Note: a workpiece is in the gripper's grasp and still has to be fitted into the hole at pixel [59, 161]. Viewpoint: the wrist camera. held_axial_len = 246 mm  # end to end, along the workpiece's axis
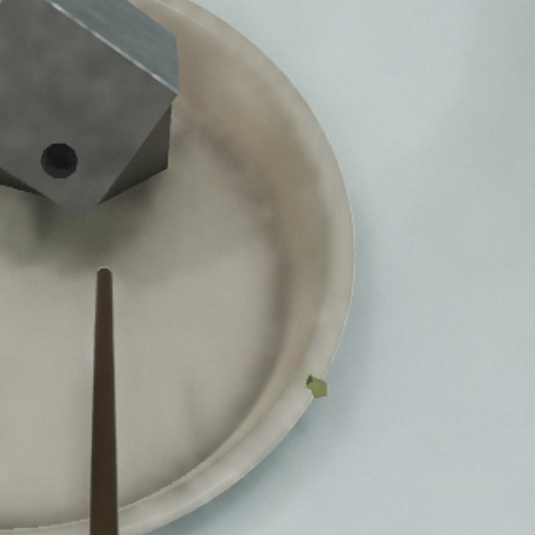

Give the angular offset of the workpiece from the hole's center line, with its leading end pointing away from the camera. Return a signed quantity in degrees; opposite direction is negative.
-7

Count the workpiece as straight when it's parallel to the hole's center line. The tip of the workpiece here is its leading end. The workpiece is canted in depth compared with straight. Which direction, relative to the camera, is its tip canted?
Toward the camera

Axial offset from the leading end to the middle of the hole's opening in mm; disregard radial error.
35 mm

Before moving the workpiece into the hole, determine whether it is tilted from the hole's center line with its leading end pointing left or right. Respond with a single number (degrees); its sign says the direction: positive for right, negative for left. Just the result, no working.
-1

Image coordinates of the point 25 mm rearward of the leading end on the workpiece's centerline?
(104, 339)

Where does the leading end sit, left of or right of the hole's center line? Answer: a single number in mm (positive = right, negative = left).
13

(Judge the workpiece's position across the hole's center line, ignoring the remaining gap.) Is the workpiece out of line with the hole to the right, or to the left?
right

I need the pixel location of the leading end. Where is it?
(104, 271)

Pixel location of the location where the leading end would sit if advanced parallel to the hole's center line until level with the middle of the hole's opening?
(106, 200)

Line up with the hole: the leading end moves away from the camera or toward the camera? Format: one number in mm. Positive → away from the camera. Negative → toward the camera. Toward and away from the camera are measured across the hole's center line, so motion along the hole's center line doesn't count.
-10

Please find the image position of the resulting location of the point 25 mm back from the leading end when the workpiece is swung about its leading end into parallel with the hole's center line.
(102, 329)

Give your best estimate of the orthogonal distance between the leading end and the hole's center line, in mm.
16
